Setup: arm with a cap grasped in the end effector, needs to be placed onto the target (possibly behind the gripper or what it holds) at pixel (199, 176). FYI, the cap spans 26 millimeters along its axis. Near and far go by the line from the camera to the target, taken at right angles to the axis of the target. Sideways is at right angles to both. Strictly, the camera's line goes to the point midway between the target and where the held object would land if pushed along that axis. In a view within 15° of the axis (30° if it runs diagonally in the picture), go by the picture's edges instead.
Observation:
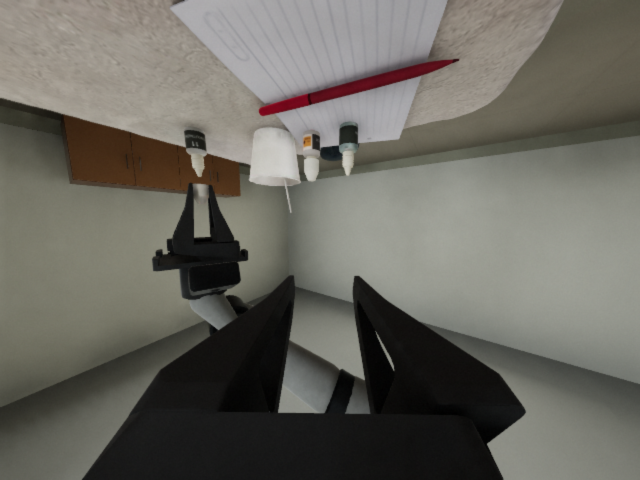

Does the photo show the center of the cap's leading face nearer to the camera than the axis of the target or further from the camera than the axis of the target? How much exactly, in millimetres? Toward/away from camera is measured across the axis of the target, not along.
Can't tell exactly from this view: somewhere between 17.0 mm nearer and 13.0 mm further. A closer look or another angle would help.
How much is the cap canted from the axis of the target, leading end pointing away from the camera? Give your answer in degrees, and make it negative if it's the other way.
-1
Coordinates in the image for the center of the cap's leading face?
(199, 184)
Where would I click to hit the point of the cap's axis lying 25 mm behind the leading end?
(201, 204)
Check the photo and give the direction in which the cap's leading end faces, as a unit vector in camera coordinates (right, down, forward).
[-0.01, -0.99, -0.15]
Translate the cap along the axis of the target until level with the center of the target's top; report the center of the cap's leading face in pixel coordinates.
(199, 176)
